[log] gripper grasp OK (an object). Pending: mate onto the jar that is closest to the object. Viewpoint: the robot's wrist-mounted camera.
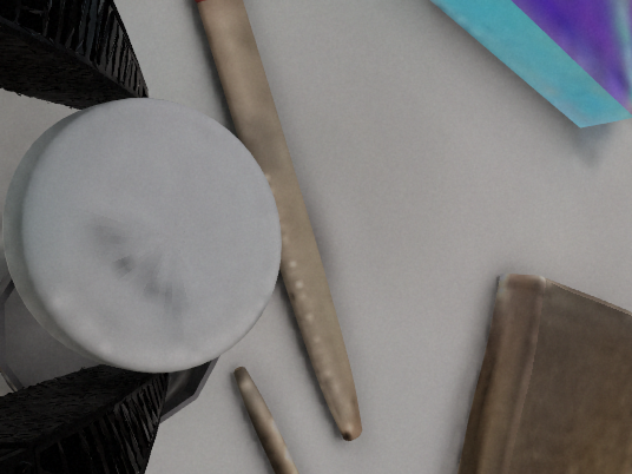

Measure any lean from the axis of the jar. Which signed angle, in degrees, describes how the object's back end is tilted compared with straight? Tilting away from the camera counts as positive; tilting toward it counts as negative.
+8°
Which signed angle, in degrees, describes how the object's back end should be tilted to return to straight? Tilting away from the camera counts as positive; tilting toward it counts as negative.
-8°
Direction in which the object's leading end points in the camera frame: [-0.75, -0.08, 0.65]
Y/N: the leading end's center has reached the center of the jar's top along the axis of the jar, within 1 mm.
No
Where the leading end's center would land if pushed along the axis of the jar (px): [127, 238]
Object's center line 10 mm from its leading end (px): [169, 238]
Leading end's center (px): [147, 238]
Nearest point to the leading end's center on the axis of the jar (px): [139, 334]
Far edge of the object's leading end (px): [258, 260]
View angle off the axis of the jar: 18°
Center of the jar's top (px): [120, 329]
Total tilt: 8°
